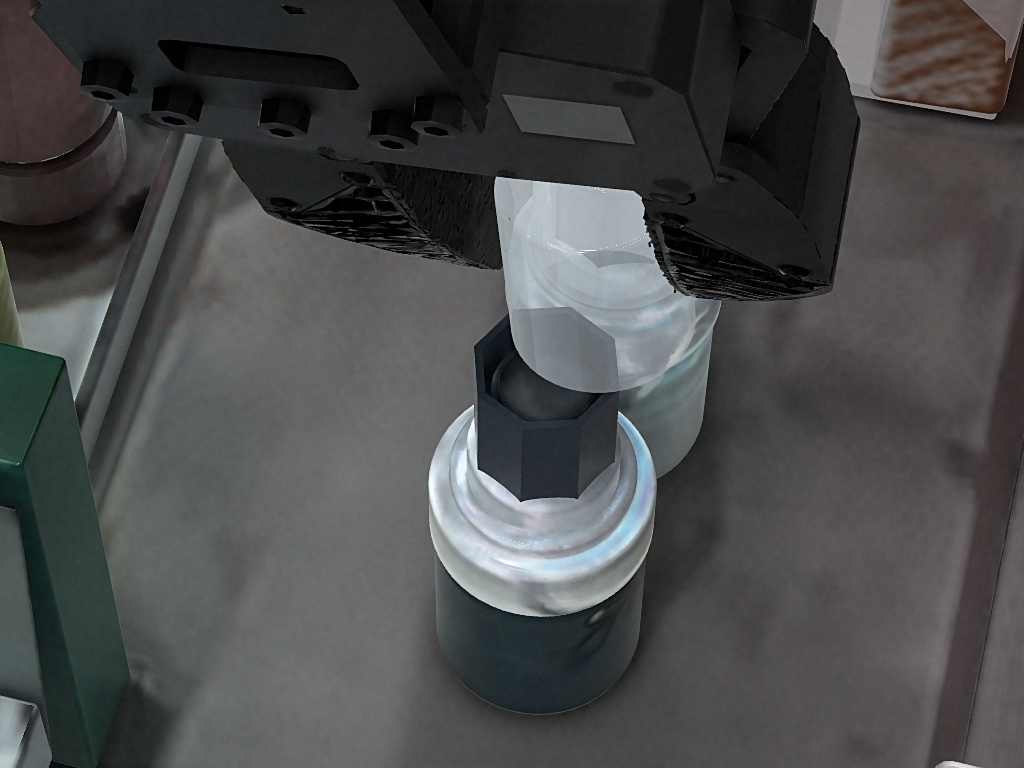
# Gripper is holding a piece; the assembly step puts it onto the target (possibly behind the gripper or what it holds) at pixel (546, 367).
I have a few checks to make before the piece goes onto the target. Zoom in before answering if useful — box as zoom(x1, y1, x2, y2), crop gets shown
zoom(300, 110, 780, 590)
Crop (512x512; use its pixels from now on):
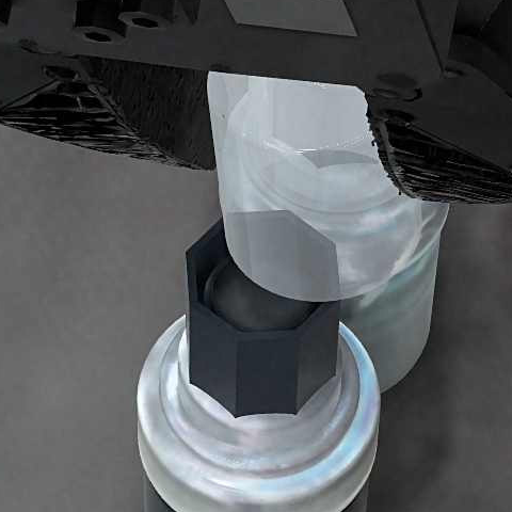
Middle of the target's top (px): (262, 274)
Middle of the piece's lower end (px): (323, 224)
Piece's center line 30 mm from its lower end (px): (311, 98)
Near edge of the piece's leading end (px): (319, 301)
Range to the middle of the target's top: 53.7 cm
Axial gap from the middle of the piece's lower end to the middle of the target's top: 5 mm
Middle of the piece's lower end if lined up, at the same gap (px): (263, 258)
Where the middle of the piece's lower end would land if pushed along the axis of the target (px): (322, 240)

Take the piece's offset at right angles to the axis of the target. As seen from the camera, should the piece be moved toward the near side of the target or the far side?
near

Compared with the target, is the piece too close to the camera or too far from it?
Too far

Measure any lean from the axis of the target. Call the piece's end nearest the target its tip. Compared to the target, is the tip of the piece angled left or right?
Right.

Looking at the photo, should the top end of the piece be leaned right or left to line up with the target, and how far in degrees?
Right, 5°

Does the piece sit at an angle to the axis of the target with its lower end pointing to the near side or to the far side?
Near side

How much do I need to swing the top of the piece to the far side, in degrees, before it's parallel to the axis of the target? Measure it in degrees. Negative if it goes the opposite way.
-6
